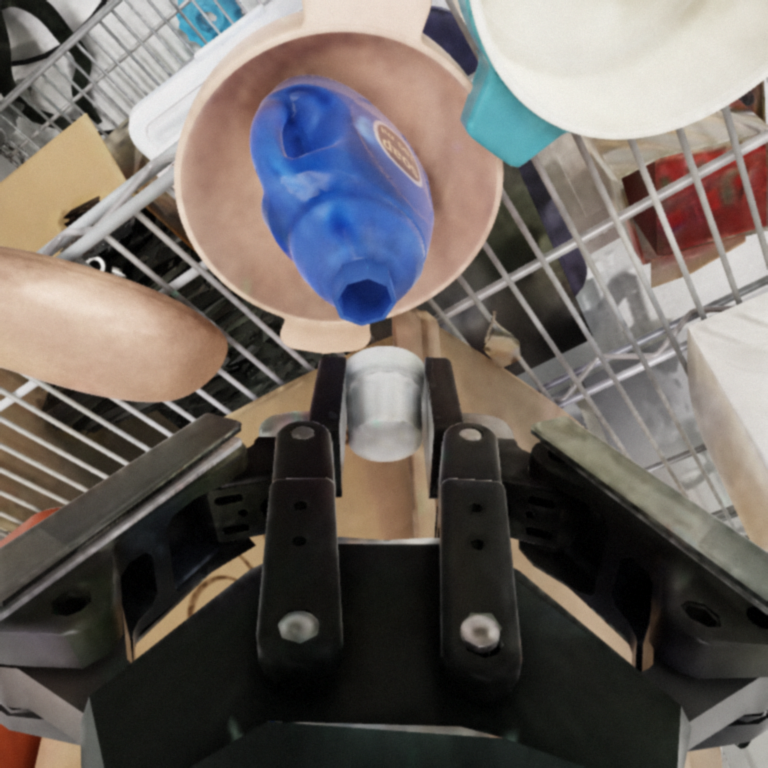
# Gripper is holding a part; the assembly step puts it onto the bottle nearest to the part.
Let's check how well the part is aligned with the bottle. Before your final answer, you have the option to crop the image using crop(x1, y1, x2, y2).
crop(210, 270, 480, 540)
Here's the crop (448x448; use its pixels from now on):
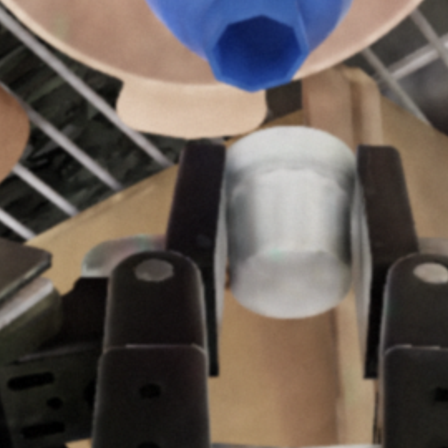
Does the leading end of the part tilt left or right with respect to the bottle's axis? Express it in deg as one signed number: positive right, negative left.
4.3
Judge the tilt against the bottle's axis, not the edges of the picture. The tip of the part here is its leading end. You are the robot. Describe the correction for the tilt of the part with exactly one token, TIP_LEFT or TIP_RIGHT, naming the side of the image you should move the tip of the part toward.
TIP_LEFT
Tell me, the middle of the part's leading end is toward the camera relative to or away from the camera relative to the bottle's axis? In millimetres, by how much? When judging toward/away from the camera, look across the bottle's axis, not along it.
away, 4.6 mm
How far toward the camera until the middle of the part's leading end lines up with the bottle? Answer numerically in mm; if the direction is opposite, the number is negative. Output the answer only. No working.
4.6
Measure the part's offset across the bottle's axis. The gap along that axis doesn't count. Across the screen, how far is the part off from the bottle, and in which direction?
2.2 mm to the right
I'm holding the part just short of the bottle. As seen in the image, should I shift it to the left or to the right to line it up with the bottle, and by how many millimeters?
To the left, 2.2 mm
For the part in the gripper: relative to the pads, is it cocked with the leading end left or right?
left
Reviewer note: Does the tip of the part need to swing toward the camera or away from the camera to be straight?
The tip needs to swing 4.8° away from the camera.
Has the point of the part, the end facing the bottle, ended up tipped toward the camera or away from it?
Toward the camera
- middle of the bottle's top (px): [257, 51]
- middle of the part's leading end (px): [286, 173]
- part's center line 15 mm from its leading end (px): [289, 244]
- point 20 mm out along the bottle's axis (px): [266, 124]
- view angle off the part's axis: 50.2°
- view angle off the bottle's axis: 38.9°
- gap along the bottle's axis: 27.8 mm
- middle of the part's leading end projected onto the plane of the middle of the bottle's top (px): [271, 68]
